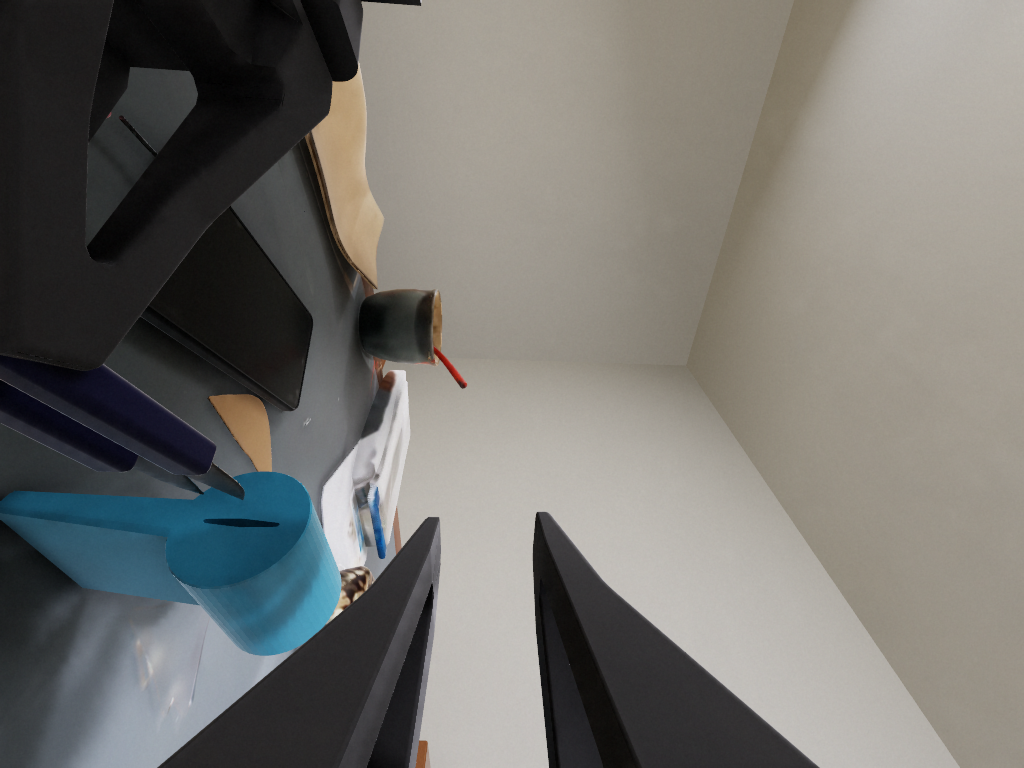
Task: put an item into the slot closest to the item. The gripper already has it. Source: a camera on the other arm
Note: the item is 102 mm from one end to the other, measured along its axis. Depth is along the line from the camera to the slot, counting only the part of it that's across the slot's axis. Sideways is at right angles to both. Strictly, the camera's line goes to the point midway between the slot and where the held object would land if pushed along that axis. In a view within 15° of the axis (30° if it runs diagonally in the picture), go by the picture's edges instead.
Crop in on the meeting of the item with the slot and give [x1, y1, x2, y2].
[0, 210, 410, 620]
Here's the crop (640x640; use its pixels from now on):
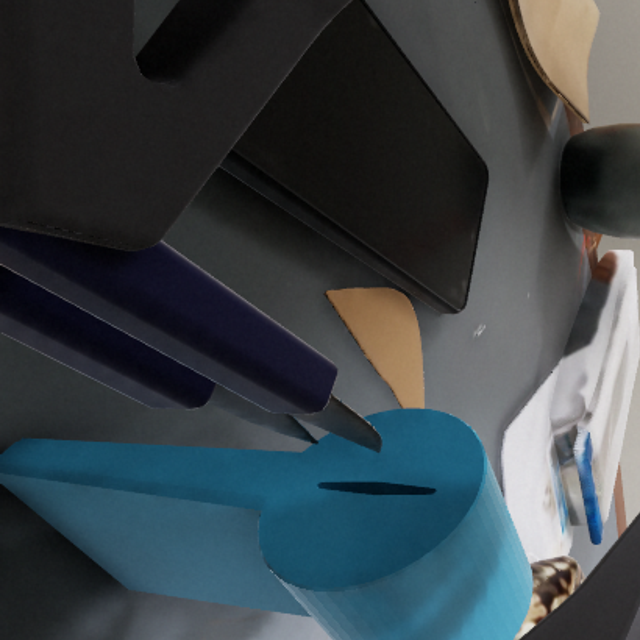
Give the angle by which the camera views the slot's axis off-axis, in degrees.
40.5
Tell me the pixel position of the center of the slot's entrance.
[376, 488]
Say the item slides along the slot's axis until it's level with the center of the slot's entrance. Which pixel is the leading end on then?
[375, 491]
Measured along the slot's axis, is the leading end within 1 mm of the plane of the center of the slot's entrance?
no
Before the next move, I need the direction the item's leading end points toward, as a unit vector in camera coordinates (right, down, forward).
[-0.10, 0.48, 0.87]
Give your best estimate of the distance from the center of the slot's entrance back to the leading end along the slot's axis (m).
0.0143
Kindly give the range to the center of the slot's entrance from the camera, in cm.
16.7 cm
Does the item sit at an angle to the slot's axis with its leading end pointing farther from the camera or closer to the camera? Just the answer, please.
farther
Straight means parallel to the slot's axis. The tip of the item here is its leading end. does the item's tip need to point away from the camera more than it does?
no
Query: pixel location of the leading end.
[349, 447]
